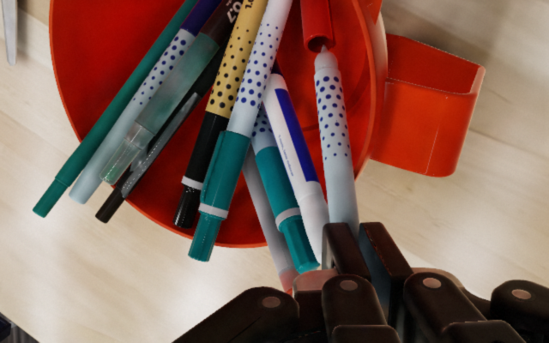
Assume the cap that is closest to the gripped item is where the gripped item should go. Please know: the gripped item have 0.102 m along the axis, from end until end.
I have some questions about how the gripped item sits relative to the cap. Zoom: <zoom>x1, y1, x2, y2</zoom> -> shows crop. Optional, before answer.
<zoom>280, 20, 380, 120</zoom>
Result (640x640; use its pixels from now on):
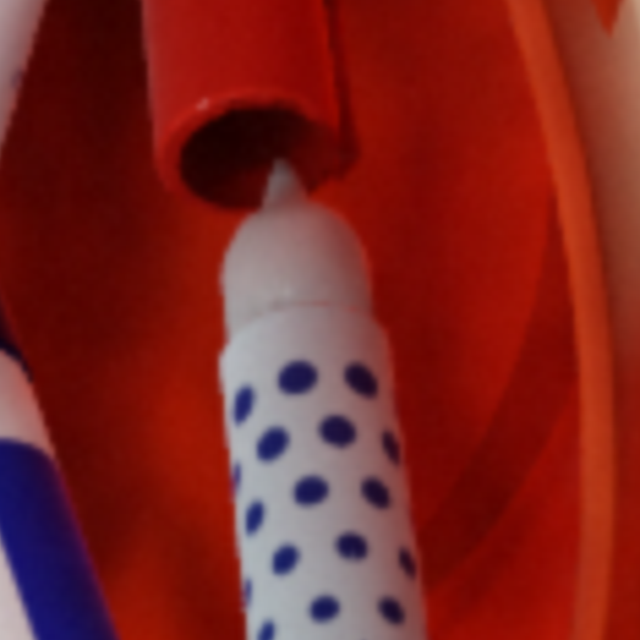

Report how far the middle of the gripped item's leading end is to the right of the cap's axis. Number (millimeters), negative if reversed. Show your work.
Leading end at (281, 163), cap at (253, 158)
Gap along the axis ≈ 0.9 mm
Pushed straight in, it lands at (280, 152)
Its miss has a component of 27.7 px to the right
Scale that way ≈ 16.38 px/mm
Offset = 27.7 / 16.38 = 1.7 mm
Answer: 1.7

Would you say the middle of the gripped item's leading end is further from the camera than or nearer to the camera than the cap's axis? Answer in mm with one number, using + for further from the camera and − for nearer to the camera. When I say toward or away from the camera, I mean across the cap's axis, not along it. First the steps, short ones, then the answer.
Leading end at (281, 163), cap at (253, 158)
Gap along the axis ≈ 0.9 mm
Pushed straight in, it lands at (280, 152)
Its miss has a component of 2.4 px nearer to the camera
Scale that way ≈ 10.94 px/mm
Offset = 2.4 / 10.94 = 0.2 mm
Answer: -0.2
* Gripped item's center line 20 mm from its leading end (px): (312, 425)
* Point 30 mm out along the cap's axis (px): (297, 560)
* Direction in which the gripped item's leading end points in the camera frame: [-0.05, -0.88, 0.48]
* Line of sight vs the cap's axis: 49°
